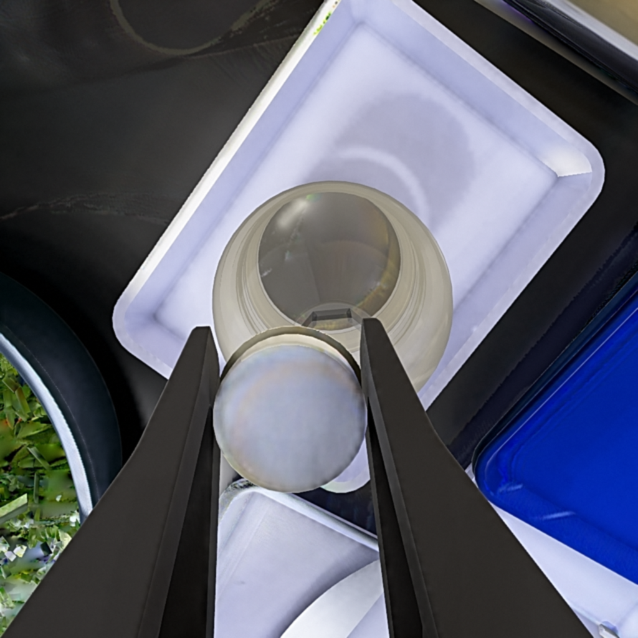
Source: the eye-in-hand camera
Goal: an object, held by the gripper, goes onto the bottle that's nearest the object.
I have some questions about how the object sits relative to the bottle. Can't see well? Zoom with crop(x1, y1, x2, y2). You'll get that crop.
crop(160, 260, 420, 520)
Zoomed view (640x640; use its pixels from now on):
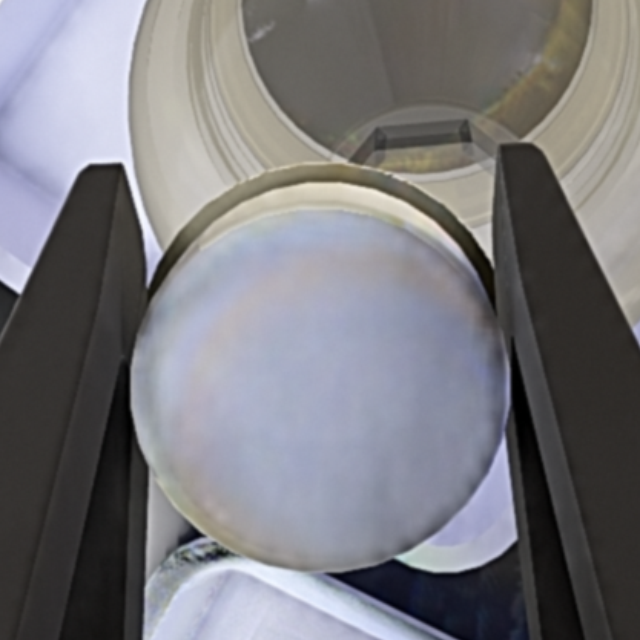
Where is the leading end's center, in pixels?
[325, 346]
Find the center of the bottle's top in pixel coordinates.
[433, 262]
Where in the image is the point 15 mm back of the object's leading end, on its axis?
[321, 383]
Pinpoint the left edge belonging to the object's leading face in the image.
[139, 346]
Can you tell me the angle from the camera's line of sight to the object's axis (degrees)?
11°
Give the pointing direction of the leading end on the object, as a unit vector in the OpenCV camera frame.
[-0.02, -0.07, 1.00]
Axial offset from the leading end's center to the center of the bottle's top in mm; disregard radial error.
Can't tell exactly from nearly end-on: about 18 to 35 mm. A side view would settle it.
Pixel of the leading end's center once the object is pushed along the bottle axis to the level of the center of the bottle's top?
[335, 282]
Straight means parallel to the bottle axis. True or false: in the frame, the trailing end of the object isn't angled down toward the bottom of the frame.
True
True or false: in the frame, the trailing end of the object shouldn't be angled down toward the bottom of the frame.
False
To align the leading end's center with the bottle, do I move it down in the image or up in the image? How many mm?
Up, 2.2 mm
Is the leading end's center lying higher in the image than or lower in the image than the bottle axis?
Lower
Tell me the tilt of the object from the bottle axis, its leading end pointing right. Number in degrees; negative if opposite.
-2
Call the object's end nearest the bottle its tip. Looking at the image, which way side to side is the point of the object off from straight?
Left
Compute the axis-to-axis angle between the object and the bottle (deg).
6°
